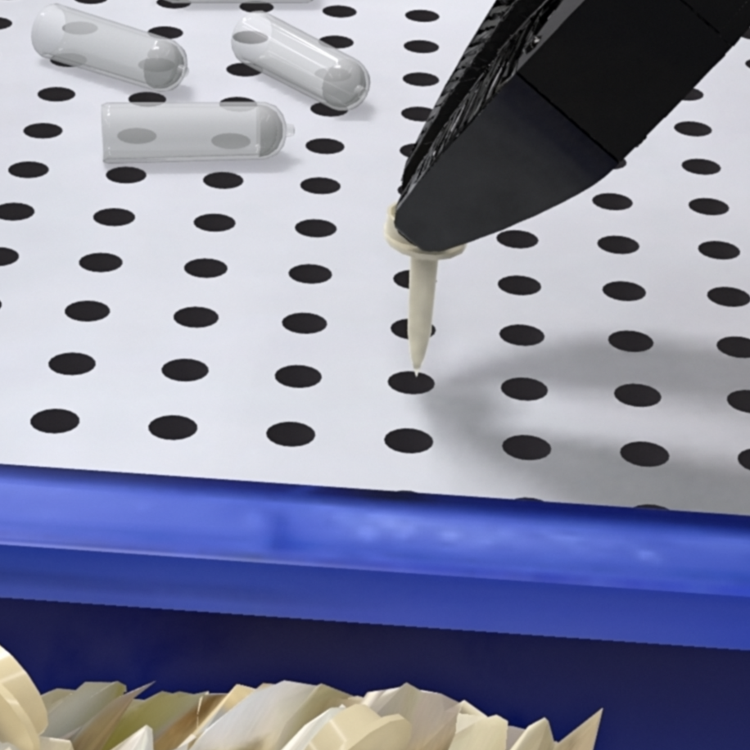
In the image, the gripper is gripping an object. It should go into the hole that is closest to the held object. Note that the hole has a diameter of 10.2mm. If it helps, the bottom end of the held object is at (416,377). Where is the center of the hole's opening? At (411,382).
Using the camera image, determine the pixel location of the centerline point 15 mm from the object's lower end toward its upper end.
(420,313)
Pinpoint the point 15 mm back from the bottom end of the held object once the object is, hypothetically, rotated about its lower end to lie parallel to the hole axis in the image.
(420,315)
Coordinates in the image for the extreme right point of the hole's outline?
(435,384)
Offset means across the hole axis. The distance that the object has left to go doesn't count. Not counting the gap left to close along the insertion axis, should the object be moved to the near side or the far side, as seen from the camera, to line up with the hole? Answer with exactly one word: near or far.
far
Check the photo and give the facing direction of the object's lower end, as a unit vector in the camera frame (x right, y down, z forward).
[-0.05, 0.90, 0.44]
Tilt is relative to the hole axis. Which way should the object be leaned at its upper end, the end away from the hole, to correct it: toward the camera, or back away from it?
Toward the camera
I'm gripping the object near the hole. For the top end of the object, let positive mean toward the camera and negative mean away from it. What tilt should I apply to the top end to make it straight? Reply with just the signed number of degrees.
3.2
